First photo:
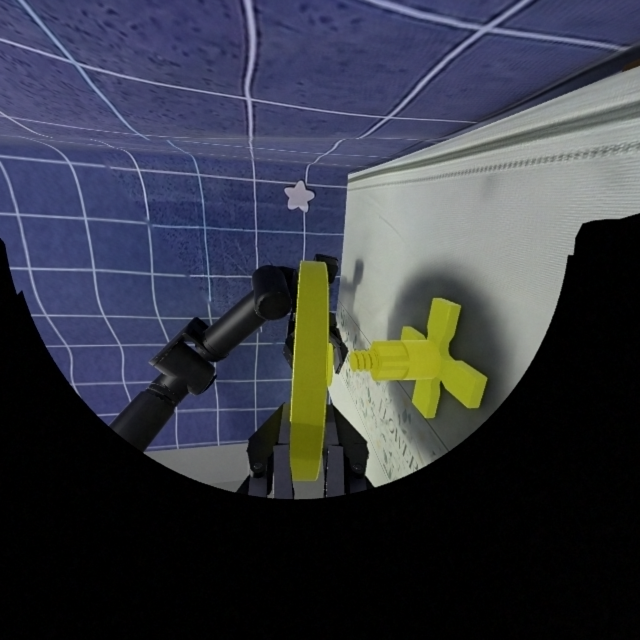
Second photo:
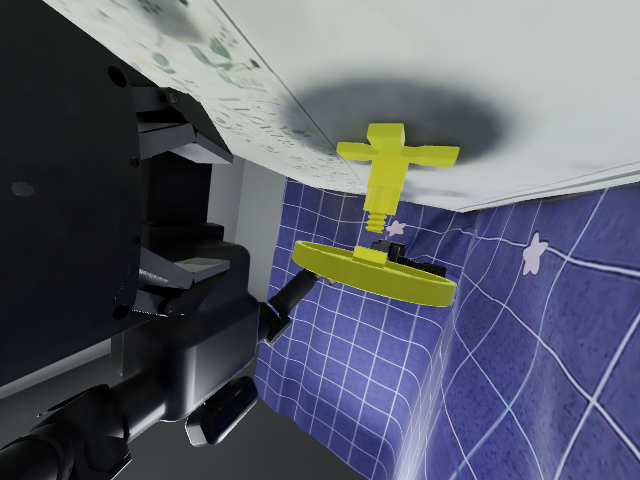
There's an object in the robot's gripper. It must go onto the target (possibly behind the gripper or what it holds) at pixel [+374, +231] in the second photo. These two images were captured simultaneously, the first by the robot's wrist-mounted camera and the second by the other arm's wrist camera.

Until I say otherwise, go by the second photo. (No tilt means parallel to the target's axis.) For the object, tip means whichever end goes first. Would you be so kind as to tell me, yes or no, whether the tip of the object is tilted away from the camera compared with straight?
Yes
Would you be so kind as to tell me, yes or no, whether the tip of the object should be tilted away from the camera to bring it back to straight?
No
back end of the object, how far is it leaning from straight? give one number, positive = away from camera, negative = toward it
-8°
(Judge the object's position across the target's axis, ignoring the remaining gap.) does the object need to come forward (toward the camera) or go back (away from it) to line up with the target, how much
forward, 6 mm
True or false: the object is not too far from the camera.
False
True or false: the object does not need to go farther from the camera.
True
